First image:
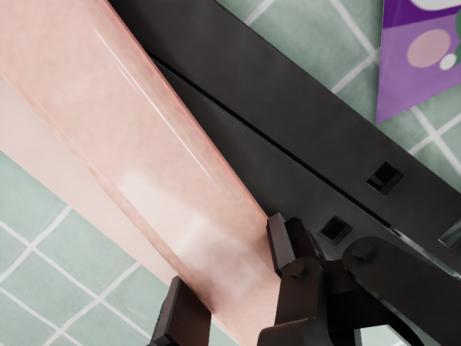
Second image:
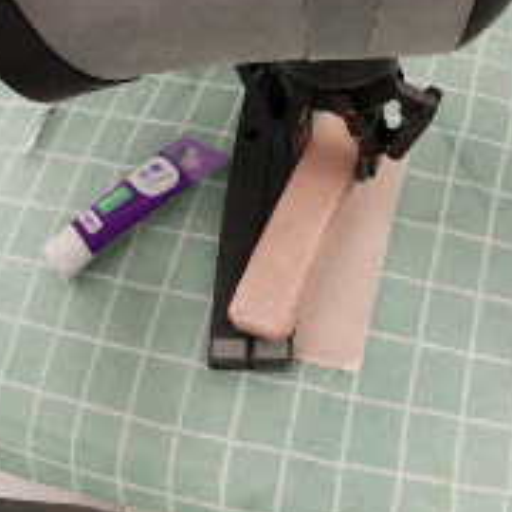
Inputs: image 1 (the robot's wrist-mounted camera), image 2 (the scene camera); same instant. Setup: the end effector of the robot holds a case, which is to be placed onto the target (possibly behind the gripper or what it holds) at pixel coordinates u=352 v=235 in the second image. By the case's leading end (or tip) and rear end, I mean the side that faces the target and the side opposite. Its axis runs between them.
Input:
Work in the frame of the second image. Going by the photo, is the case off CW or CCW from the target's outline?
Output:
It's off 9° CW.

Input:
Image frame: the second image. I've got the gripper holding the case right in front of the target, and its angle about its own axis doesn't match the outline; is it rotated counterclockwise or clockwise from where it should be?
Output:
It's rotated 9° clockwise from where it should be.

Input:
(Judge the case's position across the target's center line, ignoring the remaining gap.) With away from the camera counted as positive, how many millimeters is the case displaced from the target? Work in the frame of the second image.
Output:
10 mm

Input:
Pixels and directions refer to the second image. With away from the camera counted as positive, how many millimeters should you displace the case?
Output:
-10 mm

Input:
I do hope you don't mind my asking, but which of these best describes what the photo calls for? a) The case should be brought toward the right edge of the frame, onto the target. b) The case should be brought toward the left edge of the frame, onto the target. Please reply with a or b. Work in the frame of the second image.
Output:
a

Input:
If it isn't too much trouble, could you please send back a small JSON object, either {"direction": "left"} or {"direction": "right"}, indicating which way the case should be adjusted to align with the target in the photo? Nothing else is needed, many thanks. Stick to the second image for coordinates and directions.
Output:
{"direction": "right"}

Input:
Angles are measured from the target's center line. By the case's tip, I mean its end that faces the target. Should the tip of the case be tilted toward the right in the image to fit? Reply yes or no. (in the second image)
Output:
no

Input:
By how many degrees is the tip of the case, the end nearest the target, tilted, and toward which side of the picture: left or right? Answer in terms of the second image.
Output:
2° to the right

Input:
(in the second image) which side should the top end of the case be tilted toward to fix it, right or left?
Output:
right
